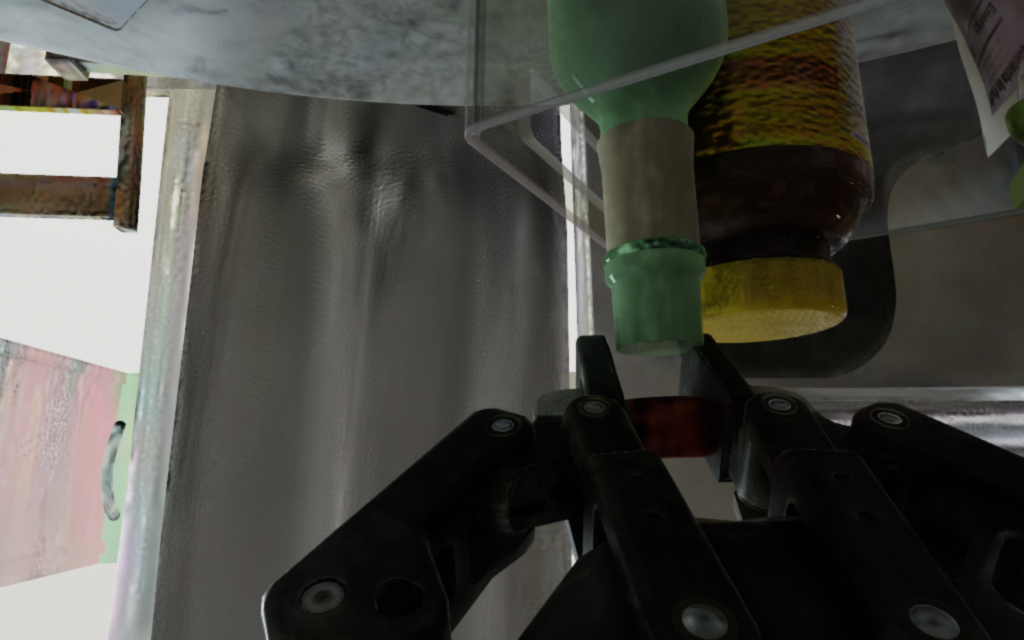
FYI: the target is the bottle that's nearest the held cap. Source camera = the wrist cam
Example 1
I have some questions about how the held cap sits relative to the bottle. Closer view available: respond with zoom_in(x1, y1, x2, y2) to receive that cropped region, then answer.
zoom_in(530, 280, 730, 480)
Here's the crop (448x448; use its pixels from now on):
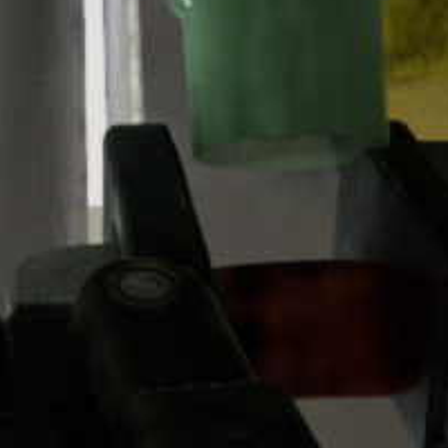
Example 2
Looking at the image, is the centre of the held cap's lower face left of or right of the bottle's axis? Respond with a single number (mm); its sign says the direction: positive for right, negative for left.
-2.1
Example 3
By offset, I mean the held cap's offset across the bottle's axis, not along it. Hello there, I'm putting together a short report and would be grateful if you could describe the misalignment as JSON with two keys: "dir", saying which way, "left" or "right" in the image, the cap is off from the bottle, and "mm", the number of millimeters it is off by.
{"dir": "left", "mm": 2.1}
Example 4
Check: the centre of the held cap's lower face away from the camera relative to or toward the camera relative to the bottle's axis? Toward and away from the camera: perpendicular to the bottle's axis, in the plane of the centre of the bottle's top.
toward
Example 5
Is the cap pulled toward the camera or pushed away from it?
pulled
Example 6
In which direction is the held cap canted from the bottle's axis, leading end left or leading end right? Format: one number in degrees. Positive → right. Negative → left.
-1
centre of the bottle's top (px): (290, 154)
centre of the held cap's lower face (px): (277, 272)
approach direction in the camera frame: [-0.01, -0.97, 0.23]
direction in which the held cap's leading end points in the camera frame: [-0.03, -0.97, 0.23]
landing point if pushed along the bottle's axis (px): (270, 147)
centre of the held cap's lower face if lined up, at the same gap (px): (298, 276)
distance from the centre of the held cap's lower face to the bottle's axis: 5.3 mm
